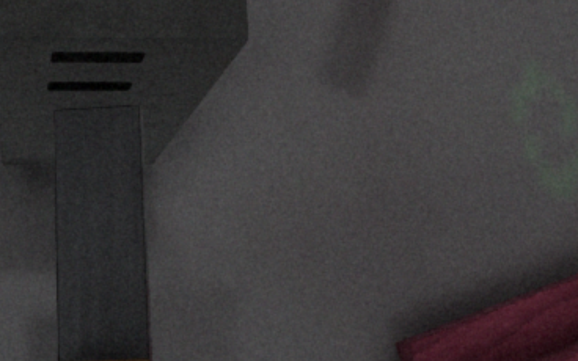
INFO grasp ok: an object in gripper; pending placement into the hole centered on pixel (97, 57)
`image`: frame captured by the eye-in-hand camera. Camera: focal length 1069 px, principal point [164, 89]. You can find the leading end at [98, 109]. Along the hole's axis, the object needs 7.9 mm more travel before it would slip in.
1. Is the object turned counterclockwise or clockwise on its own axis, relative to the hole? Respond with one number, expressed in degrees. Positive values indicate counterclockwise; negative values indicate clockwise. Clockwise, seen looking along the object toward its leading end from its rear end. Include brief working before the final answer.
Across its leading end, its midline runs from [55, 112] to [141, 107]
Matched to the hole, that would run from [54, 110] to [141, 109]
So it's rolled about 12° counterclockwise
So: 12

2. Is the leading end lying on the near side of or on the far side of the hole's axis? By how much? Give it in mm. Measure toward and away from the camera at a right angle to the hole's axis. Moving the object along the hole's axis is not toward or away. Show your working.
Leading end at [98, 109], hole at [97, 57]
Gap along the axis ≈ 7.9 mm
Pushed straight in, it lands at [97, 43]
Its miss has a component of 13.6 px to the near side
Scale that way ≈ 2.22 px/mm
Offset = 13.6 / 2.22 = 6.1 mm
So: Near side, 6.1 mm

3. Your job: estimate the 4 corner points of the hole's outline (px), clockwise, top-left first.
[51, 51], [146, 52], [141, 62], [50, 62]

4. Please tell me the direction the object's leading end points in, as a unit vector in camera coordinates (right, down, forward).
[-0.04, -0.97, 0.23]

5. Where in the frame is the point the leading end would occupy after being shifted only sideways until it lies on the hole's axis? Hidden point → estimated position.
[98, 120]
